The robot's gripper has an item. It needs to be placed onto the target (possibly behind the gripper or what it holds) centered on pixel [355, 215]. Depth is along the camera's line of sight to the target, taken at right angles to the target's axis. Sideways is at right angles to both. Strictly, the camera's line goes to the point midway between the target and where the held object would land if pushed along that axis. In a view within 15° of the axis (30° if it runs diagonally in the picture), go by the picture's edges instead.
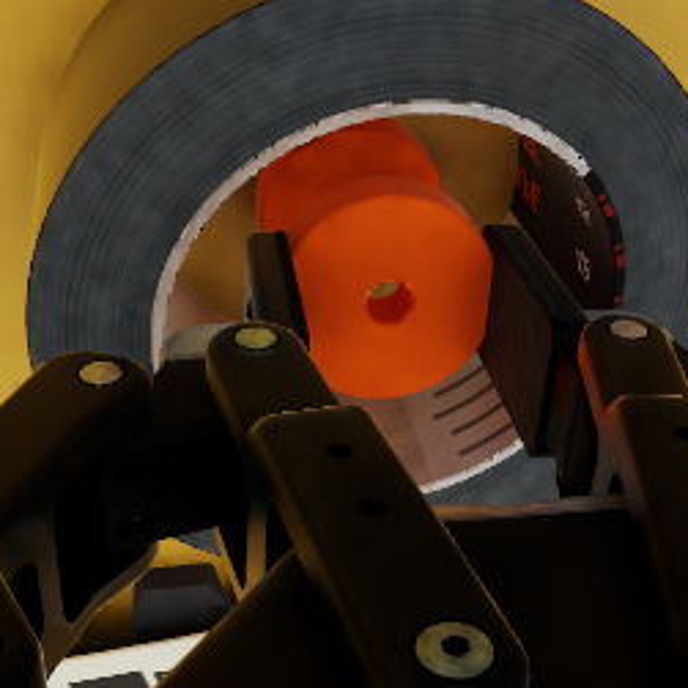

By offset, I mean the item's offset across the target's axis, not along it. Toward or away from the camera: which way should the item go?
Away from the camera
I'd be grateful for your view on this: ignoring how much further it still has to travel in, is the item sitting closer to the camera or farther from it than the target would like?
closer
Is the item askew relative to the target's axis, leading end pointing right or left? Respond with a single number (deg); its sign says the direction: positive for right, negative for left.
0
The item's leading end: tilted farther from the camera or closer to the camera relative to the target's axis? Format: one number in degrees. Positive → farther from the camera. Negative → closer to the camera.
9
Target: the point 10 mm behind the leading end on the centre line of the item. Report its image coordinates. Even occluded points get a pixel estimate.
(389, 303)
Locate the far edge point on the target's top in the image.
(384, 286)
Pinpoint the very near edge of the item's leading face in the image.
(339, 183)
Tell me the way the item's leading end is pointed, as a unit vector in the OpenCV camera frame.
[-0.01, -0.41, 0.91]
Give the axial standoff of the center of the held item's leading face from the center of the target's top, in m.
0.0280
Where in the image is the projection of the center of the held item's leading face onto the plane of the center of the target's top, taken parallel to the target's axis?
(344, 195)
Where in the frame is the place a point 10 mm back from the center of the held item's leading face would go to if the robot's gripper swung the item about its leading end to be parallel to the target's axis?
(393, 311)
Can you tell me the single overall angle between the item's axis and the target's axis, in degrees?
9
